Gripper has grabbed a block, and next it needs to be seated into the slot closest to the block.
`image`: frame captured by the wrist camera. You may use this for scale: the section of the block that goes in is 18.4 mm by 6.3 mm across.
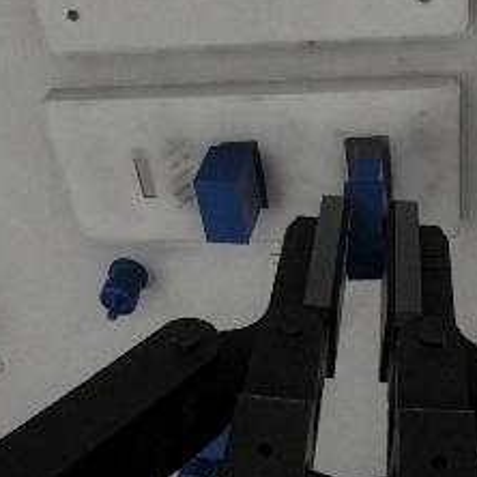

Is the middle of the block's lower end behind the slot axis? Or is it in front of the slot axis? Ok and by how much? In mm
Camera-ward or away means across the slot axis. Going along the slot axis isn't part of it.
In front, 8 mm
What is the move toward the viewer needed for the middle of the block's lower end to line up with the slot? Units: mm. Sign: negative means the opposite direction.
-8
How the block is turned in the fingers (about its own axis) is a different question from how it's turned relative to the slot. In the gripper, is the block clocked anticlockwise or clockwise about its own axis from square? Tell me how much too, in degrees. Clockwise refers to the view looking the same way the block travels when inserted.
Anticlockwise, 9.0 deg
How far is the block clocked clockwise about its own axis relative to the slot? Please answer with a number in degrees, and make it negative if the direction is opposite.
-1.8
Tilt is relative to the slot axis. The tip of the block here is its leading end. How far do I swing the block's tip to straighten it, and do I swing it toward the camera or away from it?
5.0°, away from the camera
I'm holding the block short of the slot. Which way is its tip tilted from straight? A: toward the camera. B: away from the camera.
A
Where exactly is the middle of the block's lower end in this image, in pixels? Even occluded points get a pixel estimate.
x=371, y=186
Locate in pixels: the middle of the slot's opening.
x=369, y=173
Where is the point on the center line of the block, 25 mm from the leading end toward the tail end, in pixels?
x=365, y=260
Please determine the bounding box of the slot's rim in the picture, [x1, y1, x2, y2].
[353, 143, 385, 201]
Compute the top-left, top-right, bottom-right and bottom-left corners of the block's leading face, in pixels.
x=354, y=158, x=380, y=157, x=386, y=212, x=362, y=213
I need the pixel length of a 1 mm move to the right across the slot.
3.7
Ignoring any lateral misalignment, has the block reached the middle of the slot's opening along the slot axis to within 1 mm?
No
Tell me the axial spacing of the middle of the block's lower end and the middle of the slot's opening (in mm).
17 mm
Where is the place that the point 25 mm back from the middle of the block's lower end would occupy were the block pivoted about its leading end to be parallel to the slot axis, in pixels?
x=366, y=253
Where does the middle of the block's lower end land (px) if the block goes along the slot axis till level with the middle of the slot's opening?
x=373, y=148
